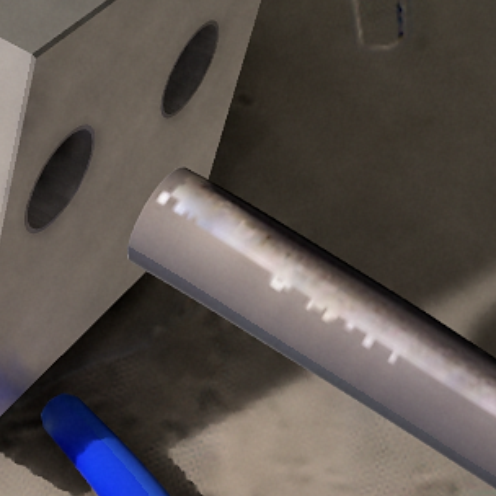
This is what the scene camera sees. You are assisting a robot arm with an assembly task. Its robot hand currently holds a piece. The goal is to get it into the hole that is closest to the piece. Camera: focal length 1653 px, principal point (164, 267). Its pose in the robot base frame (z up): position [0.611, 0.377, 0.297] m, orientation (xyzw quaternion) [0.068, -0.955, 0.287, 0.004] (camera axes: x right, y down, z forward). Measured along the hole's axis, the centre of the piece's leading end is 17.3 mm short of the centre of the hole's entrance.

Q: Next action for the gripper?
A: Tilt the piece's back end 3.0° up in the image and 2.4° toward the camera, pivoting on its leading end. Shift the piece 2 mm down in the image and 1 mm away from the camera. Then push it straight in.

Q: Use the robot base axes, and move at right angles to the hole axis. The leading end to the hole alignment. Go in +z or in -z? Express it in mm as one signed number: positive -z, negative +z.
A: 2

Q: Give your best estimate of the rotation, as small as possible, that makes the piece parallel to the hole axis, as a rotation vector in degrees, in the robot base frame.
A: [2, 3, 1]

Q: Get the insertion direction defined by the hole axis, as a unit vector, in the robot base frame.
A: [0.91, -0.41, 0.00]

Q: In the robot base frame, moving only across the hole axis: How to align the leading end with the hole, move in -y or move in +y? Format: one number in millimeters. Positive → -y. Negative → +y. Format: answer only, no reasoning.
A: -1

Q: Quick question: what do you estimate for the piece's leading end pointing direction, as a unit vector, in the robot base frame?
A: [0.90, -0.43, 0.06]
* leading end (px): (154, 212)
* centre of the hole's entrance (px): (60, 179)
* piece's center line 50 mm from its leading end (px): (422, 374)
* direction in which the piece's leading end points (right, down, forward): [-0.83, -0.51, 0.21]
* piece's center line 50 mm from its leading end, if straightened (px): (430, 358)
